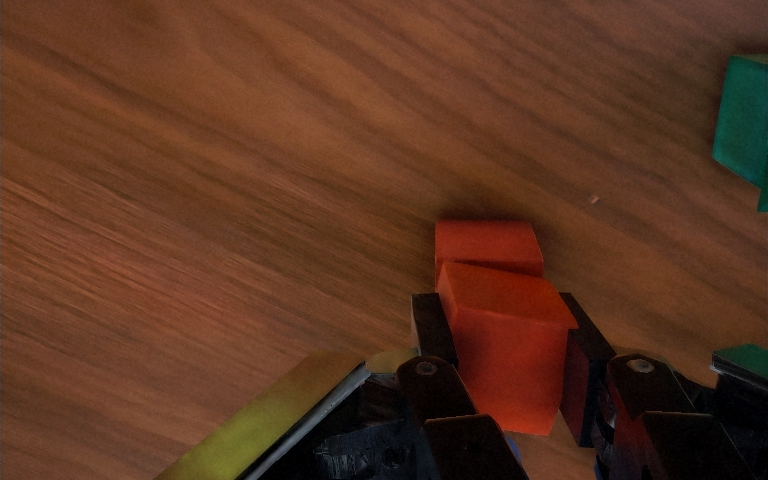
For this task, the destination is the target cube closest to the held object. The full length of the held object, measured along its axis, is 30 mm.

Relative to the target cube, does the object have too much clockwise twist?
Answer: Yes.
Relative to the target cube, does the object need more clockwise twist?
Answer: No.
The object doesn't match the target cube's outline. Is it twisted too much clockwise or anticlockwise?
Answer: clockwise
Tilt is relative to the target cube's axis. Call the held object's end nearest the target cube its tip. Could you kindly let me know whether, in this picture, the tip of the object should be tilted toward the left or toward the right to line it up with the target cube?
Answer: The tip should be tilted toward the right.
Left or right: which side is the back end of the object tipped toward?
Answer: Right
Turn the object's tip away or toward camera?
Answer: toward
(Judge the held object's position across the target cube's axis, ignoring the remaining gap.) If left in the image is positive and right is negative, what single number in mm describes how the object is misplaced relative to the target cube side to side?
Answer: +1.4 mm
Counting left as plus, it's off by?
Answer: 1.4 mm
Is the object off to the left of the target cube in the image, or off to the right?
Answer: It's off to the left.
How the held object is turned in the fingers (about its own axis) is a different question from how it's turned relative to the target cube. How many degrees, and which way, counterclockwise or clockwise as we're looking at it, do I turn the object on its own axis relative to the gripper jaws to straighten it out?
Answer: 11.2 degrees counterclockwise
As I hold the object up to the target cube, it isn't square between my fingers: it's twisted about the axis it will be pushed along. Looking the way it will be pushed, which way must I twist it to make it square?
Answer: Counterclockwise
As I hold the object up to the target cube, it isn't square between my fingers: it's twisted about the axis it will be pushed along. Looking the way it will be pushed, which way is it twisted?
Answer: Clockwise
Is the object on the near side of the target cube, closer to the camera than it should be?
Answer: No
